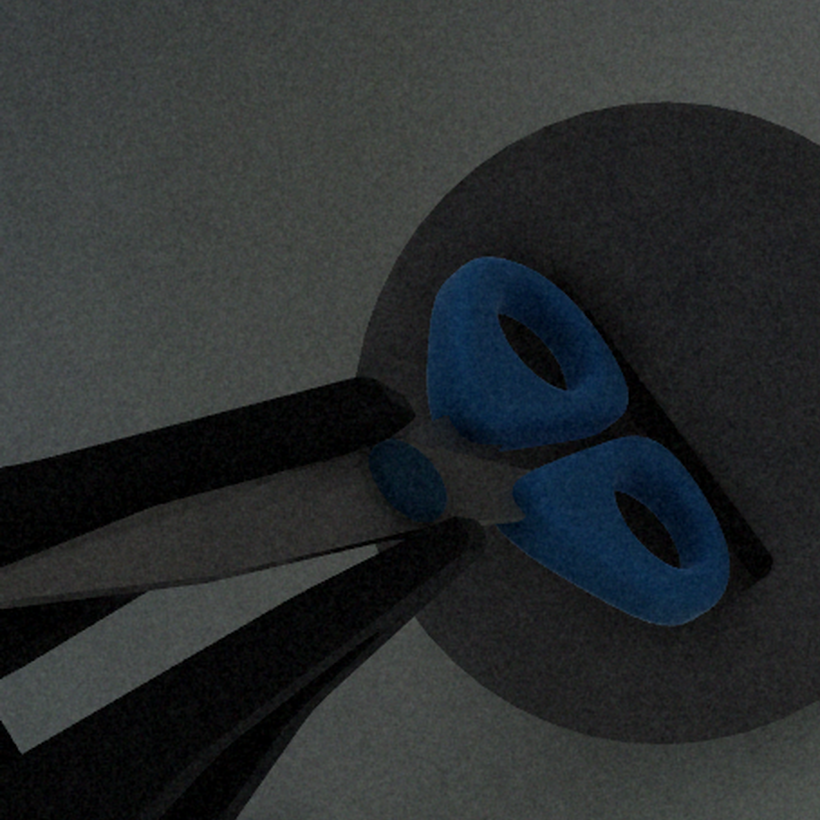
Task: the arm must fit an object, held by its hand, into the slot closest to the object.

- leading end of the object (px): [640, 429]
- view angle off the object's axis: 22°
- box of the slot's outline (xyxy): [522, 277, 772, 588]
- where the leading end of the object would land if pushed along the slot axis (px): [644, 430]
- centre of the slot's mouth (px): [646, 432]
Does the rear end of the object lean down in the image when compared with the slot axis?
yes
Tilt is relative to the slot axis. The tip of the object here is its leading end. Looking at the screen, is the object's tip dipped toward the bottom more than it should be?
No
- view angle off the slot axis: 13°
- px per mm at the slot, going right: 5.7
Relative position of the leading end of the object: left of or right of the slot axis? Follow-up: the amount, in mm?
left, 0.3 mm
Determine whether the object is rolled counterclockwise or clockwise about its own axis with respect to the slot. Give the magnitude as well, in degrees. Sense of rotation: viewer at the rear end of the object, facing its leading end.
clockwise, 4°
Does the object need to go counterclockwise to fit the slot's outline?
Yes
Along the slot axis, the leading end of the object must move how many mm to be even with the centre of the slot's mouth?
Unclear when looking along the axis: about 0 to 18 mm. A side view would settle it.
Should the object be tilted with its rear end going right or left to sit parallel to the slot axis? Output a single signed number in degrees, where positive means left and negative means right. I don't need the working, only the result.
-8
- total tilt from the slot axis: 11°
